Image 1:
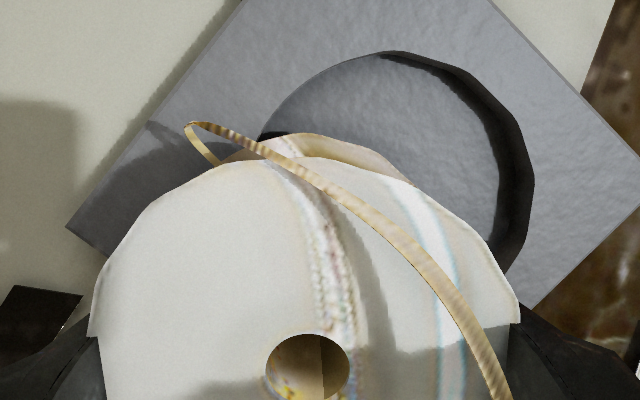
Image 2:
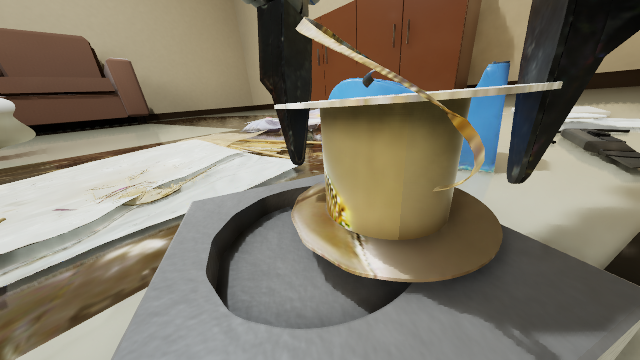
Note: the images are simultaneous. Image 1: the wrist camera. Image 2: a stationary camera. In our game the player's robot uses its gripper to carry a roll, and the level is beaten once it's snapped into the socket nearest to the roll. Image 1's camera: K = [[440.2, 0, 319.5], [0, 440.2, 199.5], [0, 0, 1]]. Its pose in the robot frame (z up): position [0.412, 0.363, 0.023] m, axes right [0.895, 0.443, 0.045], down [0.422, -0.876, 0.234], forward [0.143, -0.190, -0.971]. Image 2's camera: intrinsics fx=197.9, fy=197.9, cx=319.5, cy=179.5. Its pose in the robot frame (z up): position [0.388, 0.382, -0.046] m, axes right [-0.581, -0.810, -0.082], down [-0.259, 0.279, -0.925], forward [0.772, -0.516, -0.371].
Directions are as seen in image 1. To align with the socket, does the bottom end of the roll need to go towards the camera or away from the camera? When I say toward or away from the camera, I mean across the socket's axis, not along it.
Towards

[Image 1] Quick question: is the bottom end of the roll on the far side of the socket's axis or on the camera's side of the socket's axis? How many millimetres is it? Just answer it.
Far side, 10.0 mm

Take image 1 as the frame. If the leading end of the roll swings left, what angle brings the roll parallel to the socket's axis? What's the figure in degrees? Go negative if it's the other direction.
0

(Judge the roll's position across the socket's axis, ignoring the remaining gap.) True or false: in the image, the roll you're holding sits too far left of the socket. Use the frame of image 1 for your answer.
True

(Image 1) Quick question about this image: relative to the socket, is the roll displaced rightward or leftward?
It's displaced leftward.
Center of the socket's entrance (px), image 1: (390, 205)
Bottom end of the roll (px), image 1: (307, 274)
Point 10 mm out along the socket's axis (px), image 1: (398, 215)
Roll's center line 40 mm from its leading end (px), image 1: (310, 360)
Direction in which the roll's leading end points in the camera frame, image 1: [-0.04, -0.23, 0.97]
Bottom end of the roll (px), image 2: (381, 205)
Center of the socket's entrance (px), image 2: (314, 224)
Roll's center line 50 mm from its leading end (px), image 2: (387, 71)
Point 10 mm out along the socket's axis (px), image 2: (311, 202)
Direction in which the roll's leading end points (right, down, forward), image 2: [0.08, 0.92, 0.37]
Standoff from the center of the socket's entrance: 3.4 mm
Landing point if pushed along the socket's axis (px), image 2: (381, 212)
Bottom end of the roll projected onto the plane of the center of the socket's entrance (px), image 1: (307, 269)

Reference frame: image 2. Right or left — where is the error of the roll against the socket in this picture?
Right

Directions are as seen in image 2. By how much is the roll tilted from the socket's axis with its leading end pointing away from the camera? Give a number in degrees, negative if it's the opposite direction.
0
